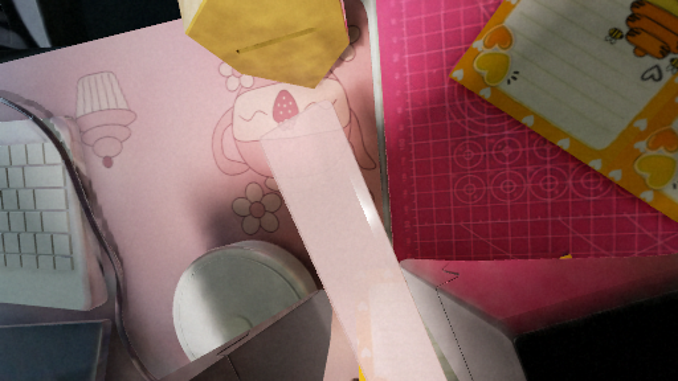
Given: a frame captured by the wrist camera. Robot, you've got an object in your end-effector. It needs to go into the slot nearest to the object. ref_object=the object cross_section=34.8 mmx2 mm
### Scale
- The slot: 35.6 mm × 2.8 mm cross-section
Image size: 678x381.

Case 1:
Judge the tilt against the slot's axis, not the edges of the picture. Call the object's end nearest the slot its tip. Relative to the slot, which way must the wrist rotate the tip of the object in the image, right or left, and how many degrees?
Right, 13.7 degrees
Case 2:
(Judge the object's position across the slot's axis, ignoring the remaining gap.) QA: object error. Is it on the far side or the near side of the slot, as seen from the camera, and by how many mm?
Near side, 5.6 mm
